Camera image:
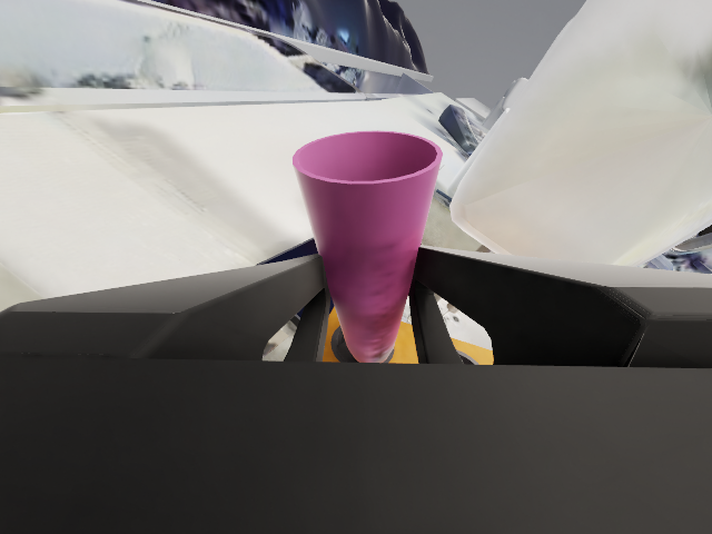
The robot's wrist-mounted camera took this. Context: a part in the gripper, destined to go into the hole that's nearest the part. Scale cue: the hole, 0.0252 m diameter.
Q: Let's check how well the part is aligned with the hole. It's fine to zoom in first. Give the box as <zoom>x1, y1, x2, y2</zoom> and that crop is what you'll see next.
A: <zoom>240, 210, 490, 460</zoom>
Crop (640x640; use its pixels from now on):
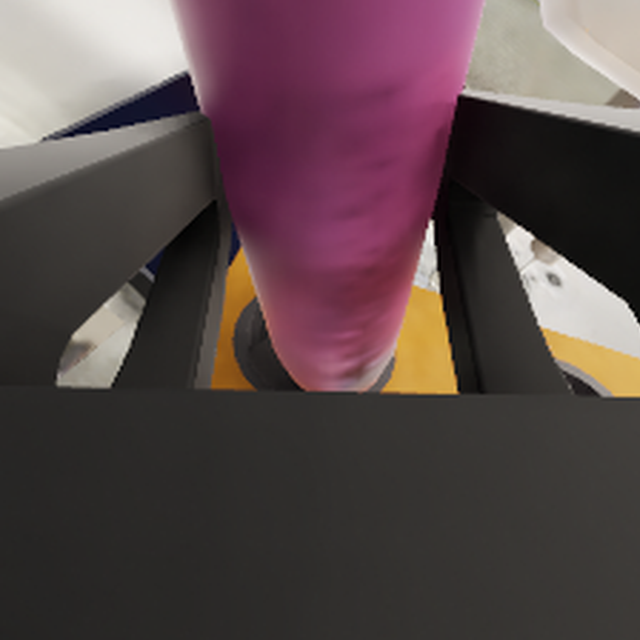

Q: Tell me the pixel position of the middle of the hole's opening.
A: (314, 341)

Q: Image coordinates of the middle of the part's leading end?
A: (334, 354)

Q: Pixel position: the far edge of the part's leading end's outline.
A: (342, 311)

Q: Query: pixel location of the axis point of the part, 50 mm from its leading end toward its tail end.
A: (332, 129)

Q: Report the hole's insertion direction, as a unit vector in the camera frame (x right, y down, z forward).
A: [-0.10, 0.80, 0.59]

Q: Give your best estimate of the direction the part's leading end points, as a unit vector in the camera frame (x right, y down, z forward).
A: [0.04, 0.76, 0.65]

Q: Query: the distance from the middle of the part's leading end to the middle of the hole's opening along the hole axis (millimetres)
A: 3.9 mm

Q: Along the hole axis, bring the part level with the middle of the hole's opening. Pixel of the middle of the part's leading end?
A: (331, 368)

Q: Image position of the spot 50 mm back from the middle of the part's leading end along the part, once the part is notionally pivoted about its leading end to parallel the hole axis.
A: (386, 113)

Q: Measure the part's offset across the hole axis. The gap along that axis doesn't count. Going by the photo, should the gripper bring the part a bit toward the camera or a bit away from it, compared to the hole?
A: A bit away from the camera, 4.8 mm.

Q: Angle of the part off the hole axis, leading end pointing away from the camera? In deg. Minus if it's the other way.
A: 6

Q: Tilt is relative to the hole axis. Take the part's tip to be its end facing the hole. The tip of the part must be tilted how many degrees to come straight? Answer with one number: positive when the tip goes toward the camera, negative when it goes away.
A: +6°

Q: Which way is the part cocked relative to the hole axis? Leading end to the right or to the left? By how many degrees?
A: right, 7°

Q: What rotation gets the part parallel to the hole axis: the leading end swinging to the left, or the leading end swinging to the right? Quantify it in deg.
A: left, 7°
